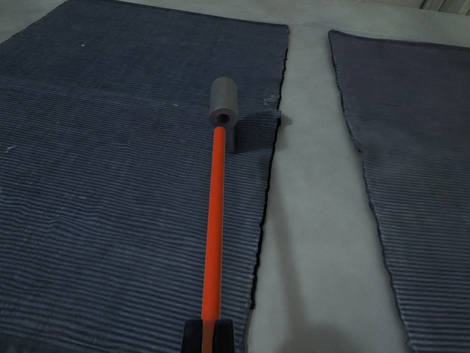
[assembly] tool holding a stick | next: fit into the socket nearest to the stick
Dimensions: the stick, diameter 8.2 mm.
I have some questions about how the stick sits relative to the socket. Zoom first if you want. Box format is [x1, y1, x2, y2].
[170, 80, 270, 180]
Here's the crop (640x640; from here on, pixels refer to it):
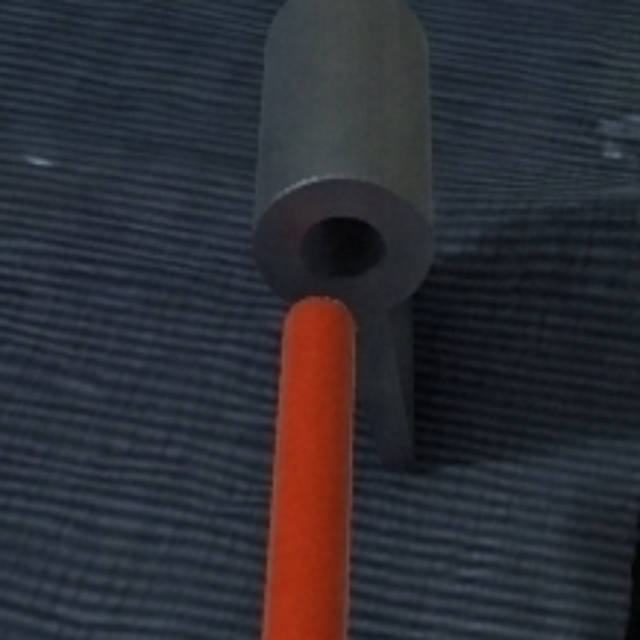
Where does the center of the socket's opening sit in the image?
[342, 251]
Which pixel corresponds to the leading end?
[319, 324]
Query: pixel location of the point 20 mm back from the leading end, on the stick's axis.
[314, 444]
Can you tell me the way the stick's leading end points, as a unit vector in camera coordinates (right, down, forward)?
[-0.01, -0.75, 0.66]
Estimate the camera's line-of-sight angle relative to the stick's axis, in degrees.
39
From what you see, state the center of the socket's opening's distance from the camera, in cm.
21.3 cm
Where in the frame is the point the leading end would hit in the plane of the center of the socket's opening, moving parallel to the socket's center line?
[322, 257]
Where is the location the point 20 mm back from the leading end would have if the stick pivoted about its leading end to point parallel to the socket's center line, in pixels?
[315, 451]
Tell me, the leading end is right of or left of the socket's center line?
Left
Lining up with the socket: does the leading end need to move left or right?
Right
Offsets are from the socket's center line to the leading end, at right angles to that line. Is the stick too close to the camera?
No.
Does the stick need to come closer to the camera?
Yes.
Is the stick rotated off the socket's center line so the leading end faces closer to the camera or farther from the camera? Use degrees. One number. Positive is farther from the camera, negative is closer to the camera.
3
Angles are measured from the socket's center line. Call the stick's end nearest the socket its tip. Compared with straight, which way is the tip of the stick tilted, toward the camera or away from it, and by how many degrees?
Away from the camera, 3°
